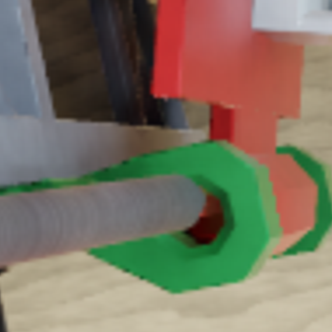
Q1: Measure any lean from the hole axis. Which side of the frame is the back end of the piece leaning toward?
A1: Left
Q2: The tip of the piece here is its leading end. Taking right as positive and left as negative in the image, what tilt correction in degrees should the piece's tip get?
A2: -10°
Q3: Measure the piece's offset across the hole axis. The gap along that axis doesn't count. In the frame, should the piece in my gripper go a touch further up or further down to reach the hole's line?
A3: down
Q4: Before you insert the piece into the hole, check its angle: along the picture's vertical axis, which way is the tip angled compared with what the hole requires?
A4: Up
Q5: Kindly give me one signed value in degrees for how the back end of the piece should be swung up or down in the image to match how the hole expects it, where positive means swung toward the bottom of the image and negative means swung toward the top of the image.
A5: -2°
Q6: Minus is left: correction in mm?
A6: -1.3 mm
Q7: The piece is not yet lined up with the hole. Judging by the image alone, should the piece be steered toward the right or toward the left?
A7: Toward the left
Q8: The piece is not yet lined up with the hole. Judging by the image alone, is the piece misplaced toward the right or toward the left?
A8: Toward the right
